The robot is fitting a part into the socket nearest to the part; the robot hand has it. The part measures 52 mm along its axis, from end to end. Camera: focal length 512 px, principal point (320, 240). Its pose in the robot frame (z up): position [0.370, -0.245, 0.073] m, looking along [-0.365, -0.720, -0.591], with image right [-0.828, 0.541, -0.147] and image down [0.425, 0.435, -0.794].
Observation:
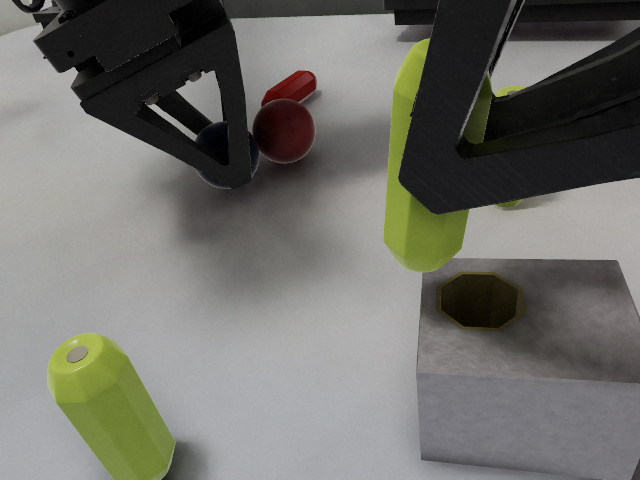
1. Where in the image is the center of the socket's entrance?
(479, 299)
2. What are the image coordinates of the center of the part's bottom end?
(419, 255)
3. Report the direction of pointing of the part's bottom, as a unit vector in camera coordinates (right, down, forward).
[0.03, 0.77, 0.64]
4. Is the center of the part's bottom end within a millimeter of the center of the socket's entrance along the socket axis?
No
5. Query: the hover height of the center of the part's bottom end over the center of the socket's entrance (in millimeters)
15.5
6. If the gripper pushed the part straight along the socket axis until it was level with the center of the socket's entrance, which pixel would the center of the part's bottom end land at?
(421, 300)
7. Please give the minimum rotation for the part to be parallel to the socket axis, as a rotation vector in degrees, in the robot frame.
[6, 4, 0]
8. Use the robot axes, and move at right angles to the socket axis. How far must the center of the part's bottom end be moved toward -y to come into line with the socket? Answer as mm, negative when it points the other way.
-9.8
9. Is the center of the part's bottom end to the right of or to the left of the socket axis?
Left
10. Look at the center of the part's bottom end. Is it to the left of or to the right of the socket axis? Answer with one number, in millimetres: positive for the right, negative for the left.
-15.0
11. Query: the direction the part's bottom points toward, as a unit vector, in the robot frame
[0.07, -0.11, -0.99]
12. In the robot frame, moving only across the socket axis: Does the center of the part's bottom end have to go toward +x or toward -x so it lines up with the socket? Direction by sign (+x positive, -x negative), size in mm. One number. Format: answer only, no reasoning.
-11.4
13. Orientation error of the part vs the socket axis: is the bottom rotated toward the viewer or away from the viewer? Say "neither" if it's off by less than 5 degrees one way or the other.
neither
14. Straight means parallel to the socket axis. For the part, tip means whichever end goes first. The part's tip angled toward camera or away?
away
